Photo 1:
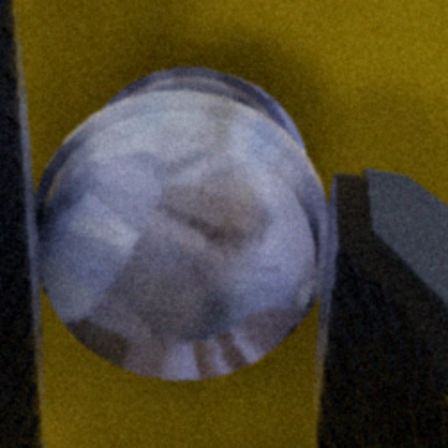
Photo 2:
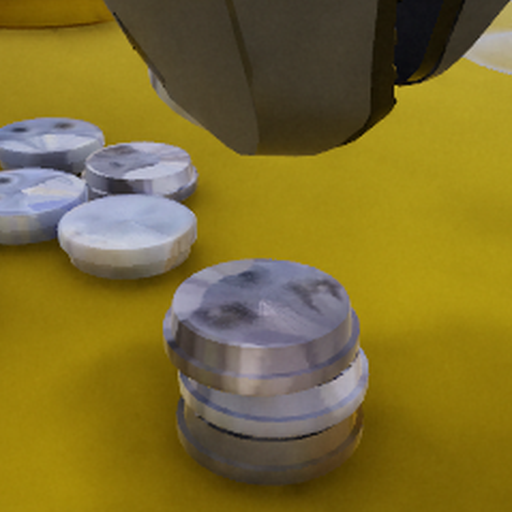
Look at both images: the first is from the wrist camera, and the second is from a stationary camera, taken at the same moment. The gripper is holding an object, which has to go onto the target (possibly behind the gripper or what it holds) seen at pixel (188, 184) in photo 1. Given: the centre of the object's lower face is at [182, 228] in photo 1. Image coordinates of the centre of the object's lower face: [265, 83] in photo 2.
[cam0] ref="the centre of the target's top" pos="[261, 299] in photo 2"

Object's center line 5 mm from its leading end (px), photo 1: [177, 254]
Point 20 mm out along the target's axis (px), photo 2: [262, 152]
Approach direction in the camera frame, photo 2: [-0.03, 0.85, 0.53]
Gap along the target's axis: 28.1 mm
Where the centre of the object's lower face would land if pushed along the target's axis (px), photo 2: [263, 298]
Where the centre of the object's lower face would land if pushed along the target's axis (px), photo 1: [190, 184]
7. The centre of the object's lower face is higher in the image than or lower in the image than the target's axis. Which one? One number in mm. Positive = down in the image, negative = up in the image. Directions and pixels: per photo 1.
0.1
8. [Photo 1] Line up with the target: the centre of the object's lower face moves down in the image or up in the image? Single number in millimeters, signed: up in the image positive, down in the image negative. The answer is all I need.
0.1
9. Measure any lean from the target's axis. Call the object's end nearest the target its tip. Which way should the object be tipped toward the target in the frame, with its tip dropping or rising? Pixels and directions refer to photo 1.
dropping
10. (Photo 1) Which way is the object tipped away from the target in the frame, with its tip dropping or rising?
rising
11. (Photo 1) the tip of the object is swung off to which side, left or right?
right
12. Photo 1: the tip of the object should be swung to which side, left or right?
left
